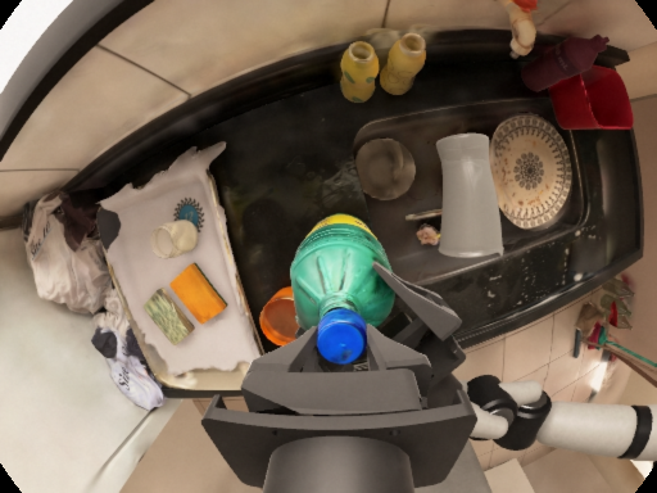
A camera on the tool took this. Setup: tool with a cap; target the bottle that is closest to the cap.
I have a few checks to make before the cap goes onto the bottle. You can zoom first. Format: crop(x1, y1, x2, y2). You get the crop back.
crop(270, 280, 400, 410)
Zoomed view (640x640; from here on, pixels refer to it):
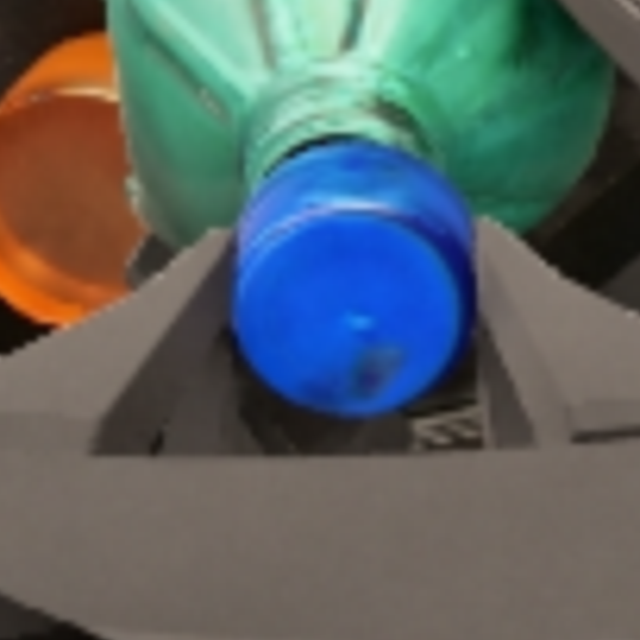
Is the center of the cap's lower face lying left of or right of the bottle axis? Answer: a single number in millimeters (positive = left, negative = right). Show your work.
Leading end at [356, 252], bottle at [343, 215]
Gap along the axis ≈ 3.1 mm
Pushed straight on, it lands at [356, 242]
Its miss has a component of 13.0 px right
Scale that way ≈ 6.91 px/mm
Offset = 13.0 / 6.91 = 1.9 mm
So: -1.9
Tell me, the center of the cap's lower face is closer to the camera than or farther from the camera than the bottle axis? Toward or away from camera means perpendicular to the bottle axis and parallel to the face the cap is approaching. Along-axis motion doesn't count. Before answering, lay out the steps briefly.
Leading end at [356, 252], bottle at [343, 215]
Gap along the axis ≈ 3.1 mm
Pushed straight on, it lands at [356, 242]
Its miss has a component of 26.3 px farther from the camera
Scale that way ≈ 6.07 px/mm
Offset = 26.3 / 6.07 = 4.3 mm
So: farther
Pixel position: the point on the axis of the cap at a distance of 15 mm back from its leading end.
[355, 297]
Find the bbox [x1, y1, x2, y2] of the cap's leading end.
[236, 138, 477, 358]
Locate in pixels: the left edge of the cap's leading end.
[235, 249]
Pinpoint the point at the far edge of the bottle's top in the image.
[342, 297]
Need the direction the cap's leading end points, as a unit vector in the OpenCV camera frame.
[0.06, -0.11, 0.99]
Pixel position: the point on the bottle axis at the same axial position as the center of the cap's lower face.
[343, 225]
